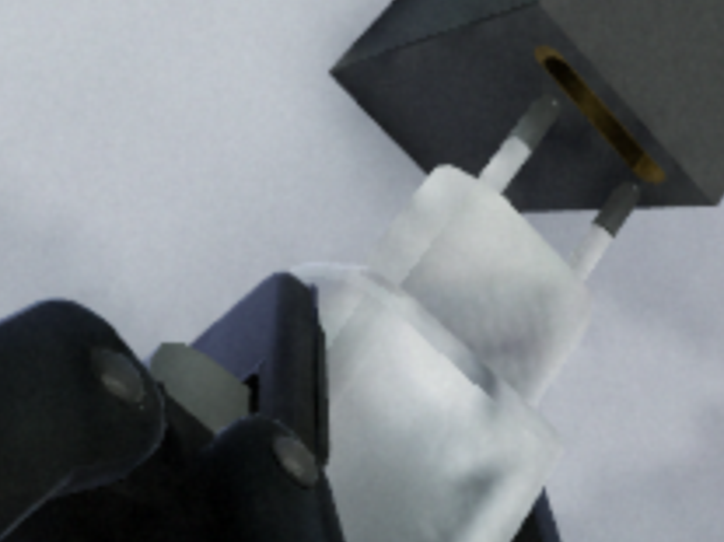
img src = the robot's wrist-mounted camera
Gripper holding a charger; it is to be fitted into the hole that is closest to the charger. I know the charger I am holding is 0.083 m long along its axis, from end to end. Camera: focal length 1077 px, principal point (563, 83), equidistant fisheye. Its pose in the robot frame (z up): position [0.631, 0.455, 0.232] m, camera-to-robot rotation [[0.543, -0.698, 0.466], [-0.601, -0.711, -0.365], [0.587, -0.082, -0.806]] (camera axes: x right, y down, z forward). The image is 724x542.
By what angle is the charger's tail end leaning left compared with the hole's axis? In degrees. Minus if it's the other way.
-1

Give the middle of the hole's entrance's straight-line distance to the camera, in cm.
15.1 cm

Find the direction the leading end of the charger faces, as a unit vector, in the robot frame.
[1.00, 0.01, -0.02]

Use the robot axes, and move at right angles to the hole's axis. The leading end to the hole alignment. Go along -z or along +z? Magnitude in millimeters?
+z, 5.3 mm

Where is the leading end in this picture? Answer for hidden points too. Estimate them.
(594, 142)

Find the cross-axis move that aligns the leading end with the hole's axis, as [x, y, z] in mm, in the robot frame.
[0.0, 4.3, 5.3]

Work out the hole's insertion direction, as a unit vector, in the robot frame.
[1.00, 0.00, 0.00]

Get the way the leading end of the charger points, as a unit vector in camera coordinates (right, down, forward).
[0.53, -0.70, 0.48]

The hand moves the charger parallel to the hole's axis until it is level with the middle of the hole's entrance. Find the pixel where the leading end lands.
(596, 139)

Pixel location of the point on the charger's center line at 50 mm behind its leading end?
(394, 424)

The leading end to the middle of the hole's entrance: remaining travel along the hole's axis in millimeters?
0.5 mm

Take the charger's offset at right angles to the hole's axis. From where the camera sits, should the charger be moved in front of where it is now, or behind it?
in front

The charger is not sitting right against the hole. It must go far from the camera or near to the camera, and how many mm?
Near to the camera, by 6.6 mm.

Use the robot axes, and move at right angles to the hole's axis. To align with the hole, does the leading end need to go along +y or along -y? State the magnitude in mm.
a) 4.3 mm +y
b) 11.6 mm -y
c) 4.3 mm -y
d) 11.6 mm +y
a

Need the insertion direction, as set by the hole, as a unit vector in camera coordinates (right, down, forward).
[0.54, -0.70, 0.47]

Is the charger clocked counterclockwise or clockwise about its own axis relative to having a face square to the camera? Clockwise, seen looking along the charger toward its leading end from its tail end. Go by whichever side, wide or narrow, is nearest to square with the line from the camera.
Clockwise

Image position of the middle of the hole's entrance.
(601, 117)
